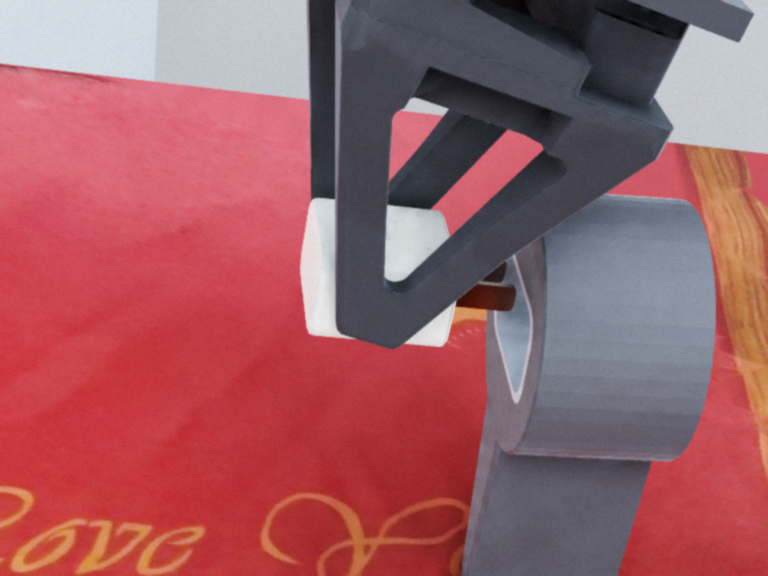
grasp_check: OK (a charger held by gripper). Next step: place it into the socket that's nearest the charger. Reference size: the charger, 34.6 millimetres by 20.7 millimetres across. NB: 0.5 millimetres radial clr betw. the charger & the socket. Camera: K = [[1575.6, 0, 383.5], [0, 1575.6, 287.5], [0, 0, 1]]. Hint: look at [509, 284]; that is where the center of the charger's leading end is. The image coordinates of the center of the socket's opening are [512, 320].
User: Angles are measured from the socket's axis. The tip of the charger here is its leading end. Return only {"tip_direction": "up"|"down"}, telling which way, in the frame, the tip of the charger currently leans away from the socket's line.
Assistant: {"tip_direction": "down"}
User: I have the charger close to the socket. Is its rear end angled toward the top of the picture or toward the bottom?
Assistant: Top
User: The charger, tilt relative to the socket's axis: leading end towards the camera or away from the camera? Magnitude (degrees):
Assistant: 2 degrees away
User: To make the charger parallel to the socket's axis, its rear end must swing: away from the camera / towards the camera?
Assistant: Away
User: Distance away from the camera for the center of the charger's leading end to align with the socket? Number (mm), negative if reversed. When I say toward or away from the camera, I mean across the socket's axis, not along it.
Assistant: 9
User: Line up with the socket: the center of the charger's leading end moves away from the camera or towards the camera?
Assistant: Away
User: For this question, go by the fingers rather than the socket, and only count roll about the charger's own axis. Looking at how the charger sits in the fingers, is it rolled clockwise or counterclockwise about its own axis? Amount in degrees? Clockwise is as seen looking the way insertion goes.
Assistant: 1 degree clockwise
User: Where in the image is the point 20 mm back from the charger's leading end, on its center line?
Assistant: [423, 275]
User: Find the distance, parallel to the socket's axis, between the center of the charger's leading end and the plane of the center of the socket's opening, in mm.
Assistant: 3 mm
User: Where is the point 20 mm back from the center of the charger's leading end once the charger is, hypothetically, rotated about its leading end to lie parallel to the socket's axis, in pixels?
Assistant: [423, 279]
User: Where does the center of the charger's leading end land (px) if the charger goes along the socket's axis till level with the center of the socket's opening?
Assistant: [523, 285]
